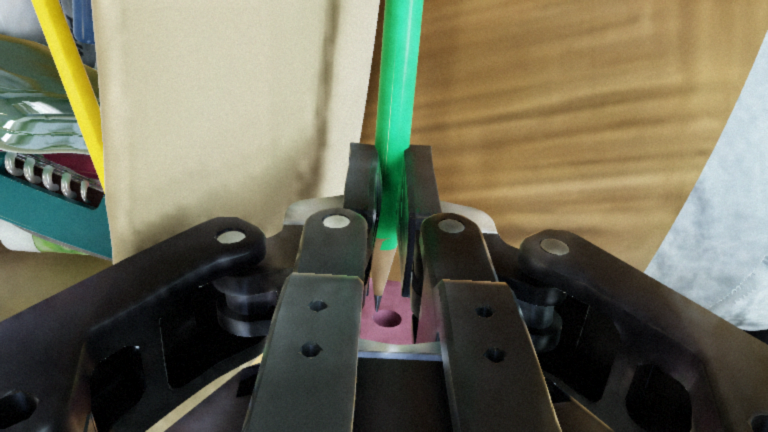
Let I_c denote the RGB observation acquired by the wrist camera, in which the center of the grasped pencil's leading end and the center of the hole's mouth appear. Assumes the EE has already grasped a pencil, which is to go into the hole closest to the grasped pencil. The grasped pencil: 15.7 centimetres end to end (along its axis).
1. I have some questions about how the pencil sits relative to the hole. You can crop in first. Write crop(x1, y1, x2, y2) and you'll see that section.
crop(310, 230, 430, 350)
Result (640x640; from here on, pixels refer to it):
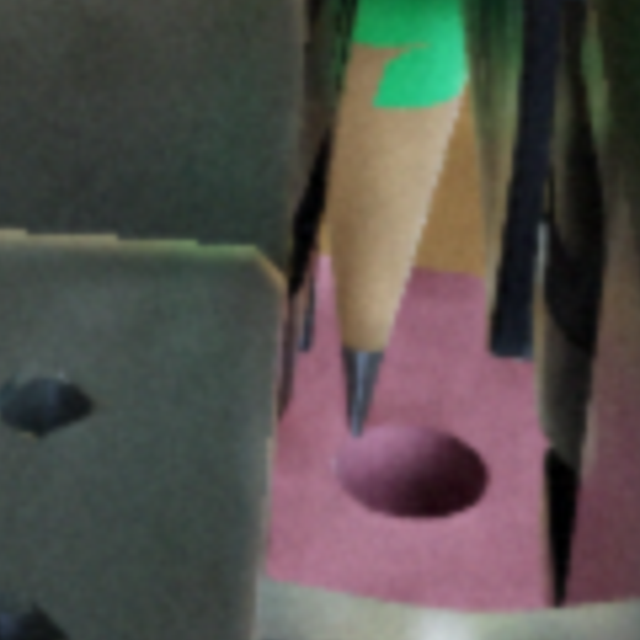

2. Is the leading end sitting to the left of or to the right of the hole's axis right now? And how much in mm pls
left, 3.1 mm

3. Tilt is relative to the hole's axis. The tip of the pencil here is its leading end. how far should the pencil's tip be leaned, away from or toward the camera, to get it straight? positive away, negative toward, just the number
+4°

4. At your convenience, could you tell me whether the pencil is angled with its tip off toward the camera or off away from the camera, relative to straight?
Toward

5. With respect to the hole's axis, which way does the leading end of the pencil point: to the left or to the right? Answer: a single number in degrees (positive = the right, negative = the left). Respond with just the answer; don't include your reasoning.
0
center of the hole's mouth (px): [410, 471]
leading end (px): [355, 436]
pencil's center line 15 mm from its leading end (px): [376, 187]
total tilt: 4 degrees
